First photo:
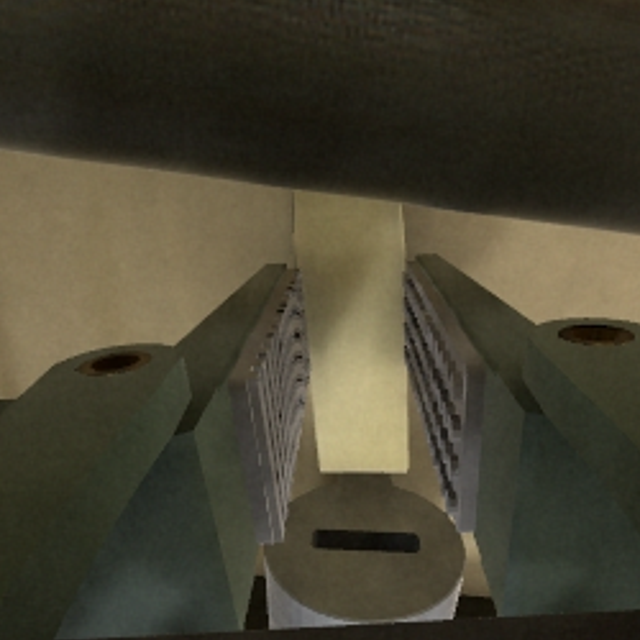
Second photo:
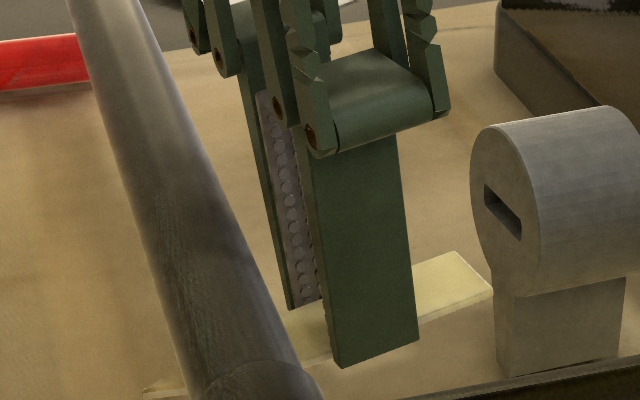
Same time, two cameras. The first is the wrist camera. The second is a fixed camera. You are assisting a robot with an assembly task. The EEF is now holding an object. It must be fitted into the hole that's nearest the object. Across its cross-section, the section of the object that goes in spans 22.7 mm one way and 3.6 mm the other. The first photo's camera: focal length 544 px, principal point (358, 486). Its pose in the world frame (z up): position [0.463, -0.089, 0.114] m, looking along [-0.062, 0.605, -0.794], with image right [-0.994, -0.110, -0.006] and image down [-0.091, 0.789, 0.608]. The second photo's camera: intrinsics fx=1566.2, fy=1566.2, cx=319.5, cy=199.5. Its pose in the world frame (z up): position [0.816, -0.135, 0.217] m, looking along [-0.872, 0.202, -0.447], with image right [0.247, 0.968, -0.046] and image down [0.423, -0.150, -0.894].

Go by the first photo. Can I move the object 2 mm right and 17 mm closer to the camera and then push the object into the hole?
Not yet. Swing the object's back end 7° right and 6° closer to the camera, pivoting on its leading end. Roll it 4° counterclockwise, as seen from its back end. Then make that move, and slide it straight in.
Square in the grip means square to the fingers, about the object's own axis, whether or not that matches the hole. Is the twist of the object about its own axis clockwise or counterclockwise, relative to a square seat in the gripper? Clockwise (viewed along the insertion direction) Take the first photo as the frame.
Clockwise
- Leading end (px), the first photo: (364, 470)
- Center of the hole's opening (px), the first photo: (365, 540)
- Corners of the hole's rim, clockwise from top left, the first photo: (312, 528), (418, 533), (421, 553), (310, 548)
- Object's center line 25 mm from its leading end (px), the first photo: (358, 377)
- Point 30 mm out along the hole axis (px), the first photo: (374, 434)
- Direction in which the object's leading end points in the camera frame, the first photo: [0.06, 0.85, 0.52]
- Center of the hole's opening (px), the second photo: (502, 212)
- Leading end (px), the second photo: (474, 272)
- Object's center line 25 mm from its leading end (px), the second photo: (395, 302)
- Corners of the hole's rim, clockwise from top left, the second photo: (483, 181), (521, 220), (521, 243), (483, 203)
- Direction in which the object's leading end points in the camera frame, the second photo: [0.90, -0.31, 0.30]
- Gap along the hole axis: 9 mm
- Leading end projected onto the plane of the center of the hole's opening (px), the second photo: (502, 266)
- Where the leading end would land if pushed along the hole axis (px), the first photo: (362, 496)
